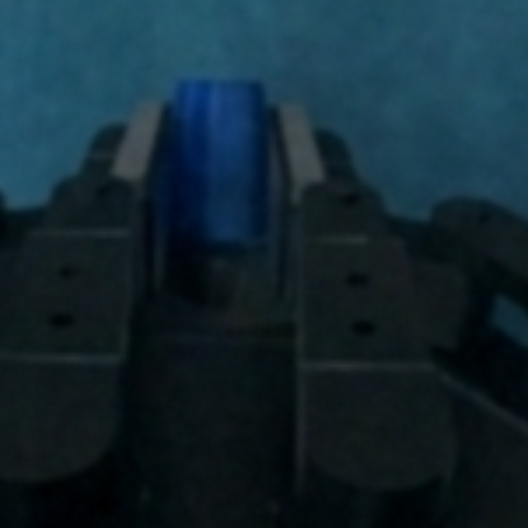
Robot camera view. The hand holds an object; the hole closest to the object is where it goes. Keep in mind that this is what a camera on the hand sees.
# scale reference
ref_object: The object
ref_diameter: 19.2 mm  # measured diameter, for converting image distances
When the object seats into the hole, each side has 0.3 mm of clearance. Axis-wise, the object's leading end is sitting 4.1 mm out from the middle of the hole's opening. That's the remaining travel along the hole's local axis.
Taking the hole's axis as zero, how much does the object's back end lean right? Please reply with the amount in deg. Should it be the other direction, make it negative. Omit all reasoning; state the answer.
-13
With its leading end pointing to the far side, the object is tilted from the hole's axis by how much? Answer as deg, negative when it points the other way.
-14
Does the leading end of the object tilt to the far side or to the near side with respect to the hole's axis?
Near side
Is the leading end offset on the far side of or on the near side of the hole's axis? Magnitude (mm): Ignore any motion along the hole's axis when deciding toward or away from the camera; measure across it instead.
Far side, 12.3 mm
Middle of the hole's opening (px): [210, 281]
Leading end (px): [217, 232]
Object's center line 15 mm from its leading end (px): [218, 154]
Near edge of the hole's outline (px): [204, 307]
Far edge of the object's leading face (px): [222, 224]
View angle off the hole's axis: 62 degrees
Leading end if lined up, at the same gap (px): [215, 261]
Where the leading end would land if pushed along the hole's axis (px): [212, 251]
